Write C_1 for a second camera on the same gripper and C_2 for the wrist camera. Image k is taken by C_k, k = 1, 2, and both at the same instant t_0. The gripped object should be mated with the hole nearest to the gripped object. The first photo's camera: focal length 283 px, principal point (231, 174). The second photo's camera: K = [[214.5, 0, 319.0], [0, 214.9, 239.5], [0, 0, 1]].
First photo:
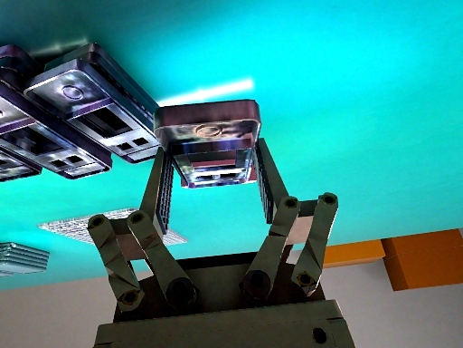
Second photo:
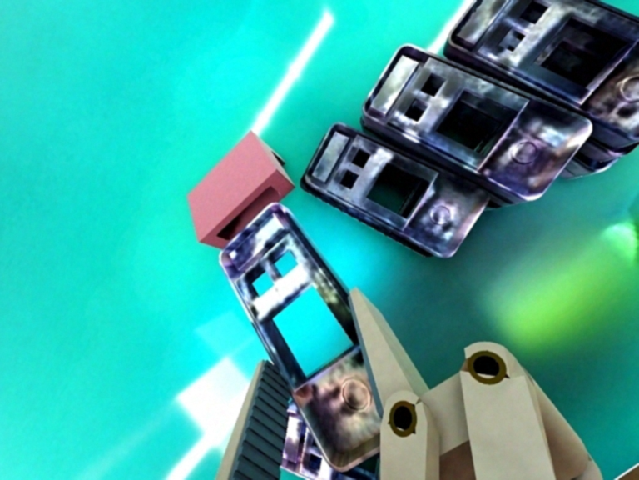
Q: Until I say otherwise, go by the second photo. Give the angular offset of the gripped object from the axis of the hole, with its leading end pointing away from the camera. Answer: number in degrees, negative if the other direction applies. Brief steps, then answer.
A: If it were straight, the gripped object would be seen about 49° from end-on
It's seen about 59° from end-on
Its tail end leans 59 - 49 = 10° further from the camera, so its leading end points nearer to the camera
So: -10

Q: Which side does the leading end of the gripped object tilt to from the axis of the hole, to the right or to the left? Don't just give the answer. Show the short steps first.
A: Leading end at (250, 229)
50 mm back along its center line: (291, 293)
If it were straight, that would be at (278, 295)
The difference has a component of 12.6 px to the right
At about 1.86 px/mm, that's 12.6 / 1.86 = 6.8 mm
Its tail end leans asin(6.8 / 50) = 8° that way, so its leading end points to the left
So: Left

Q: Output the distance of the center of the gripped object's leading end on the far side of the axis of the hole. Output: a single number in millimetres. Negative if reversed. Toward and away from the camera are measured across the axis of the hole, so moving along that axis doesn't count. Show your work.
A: Leading end at (250, 229), hole at (248, 214)
Gap along the axis ≈ 23.2 mm
Pushed straight in, it lands at (240, 206)
Its miss has a component of 10.8 px nearer to the camera
Scale that way ≈ 1.02 px/mm
Offset = 10.8 / 1.02 = 10.6 mm
So: -10.6

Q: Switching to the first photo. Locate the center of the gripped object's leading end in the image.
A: (217, 180)

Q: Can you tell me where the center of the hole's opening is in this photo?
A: (219, 171)

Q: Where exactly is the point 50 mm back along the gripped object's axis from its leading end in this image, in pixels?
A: (214, 163)

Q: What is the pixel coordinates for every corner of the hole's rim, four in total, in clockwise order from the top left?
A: (190, 167), (246, 162), (247, 175), (191, 179)

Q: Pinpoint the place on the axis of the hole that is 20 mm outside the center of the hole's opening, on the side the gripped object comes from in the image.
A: (219, 169)

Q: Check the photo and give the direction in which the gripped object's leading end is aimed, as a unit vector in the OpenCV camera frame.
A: [-0.01, 0.28, 0.96]

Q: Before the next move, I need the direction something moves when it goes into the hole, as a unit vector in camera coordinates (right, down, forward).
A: [-0.06, 0.08, 1.00]

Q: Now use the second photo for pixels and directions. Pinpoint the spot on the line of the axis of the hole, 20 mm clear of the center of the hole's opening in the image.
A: (256, 234)

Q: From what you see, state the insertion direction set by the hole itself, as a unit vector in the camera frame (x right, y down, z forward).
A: [-0.46, -0.73, 0.51]

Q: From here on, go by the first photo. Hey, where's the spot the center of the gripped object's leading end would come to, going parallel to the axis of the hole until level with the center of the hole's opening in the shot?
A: (217, 181)
